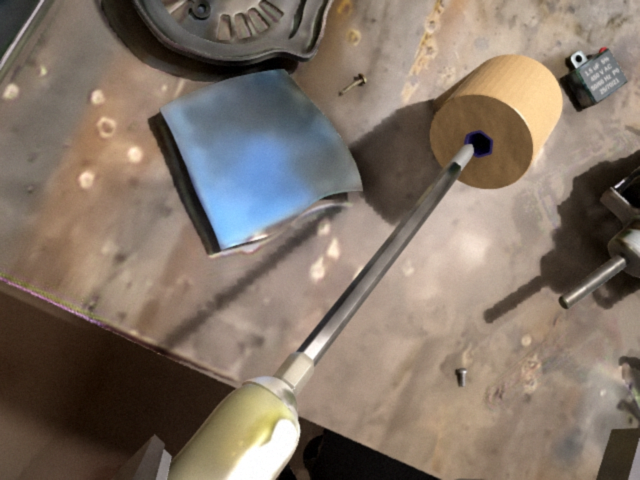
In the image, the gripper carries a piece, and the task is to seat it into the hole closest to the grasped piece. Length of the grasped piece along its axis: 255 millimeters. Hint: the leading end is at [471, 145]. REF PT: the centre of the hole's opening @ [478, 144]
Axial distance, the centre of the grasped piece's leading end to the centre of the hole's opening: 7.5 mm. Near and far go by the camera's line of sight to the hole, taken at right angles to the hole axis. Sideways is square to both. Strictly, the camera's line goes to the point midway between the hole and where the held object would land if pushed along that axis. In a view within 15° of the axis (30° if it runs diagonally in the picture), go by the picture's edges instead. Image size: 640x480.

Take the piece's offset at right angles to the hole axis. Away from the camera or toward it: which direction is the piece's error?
Toward the camera.

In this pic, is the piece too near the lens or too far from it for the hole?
Too near

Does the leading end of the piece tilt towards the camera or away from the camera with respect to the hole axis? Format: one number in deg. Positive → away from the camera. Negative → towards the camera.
0.7

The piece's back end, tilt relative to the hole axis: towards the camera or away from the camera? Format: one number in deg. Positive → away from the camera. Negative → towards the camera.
-0.7

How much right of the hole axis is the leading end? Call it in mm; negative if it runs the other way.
-2.3

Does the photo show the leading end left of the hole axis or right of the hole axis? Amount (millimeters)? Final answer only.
left, 2.3 mm
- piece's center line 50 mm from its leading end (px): [423, 206]
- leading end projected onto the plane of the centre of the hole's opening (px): [477, 137]
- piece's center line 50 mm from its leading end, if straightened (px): [422, 207]
